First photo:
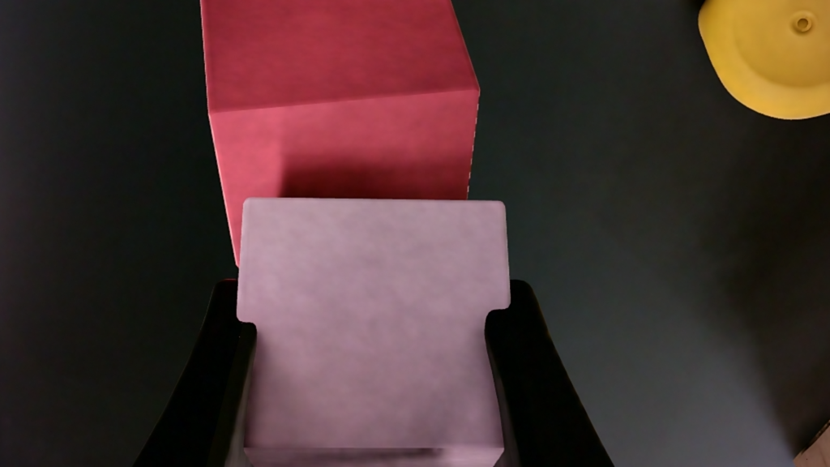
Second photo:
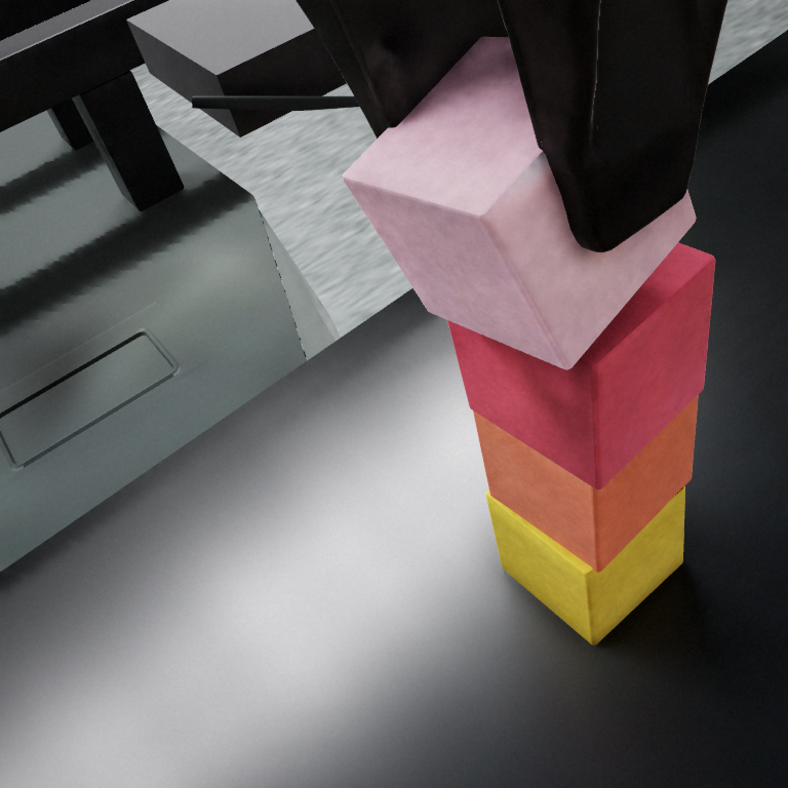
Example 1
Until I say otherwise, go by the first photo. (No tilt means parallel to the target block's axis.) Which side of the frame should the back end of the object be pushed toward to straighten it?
Right
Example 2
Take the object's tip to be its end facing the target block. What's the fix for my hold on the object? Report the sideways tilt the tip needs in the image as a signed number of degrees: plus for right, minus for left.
-9.7°
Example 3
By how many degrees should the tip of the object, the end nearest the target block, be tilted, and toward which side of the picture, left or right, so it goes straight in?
9.7° to the left
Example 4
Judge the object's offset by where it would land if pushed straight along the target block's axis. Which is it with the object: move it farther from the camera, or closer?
Move it closer to the camera, 7.3 mm.
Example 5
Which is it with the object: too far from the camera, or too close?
Too far from the camera, 7.3 mm.
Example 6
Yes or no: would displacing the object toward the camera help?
Yes
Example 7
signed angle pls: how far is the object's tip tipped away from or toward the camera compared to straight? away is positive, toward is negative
-12.7°
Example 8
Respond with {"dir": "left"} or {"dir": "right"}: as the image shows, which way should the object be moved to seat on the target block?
{"dir": "left"}
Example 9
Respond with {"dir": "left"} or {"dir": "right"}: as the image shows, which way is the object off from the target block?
{"dir": "right"}
